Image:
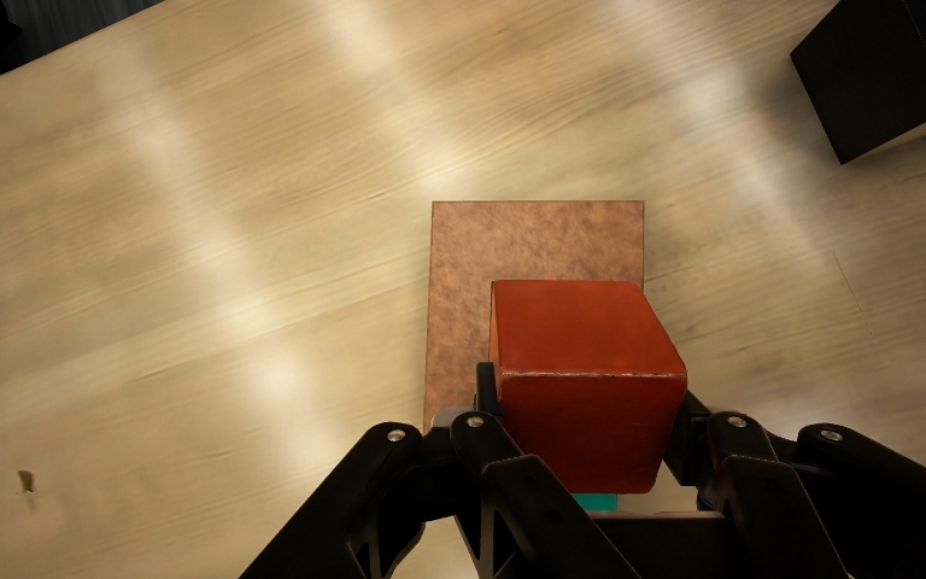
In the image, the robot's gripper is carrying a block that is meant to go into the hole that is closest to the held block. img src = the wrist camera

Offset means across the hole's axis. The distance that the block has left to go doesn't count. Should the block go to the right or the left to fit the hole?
It should go to the left.
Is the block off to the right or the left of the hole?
It's off to the right.
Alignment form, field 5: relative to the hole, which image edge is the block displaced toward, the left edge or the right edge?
Right edge
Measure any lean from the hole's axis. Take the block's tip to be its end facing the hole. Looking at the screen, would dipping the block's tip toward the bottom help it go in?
Yes
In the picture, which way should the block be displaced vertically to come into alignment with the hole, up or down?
Down
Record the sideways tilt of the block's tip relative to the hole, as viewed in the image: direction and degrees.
Left, 6°
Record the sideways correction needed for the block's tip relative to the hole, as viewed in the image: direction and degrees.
Right, 6°
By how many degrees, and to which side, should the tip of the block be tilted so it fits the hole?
6° to the right
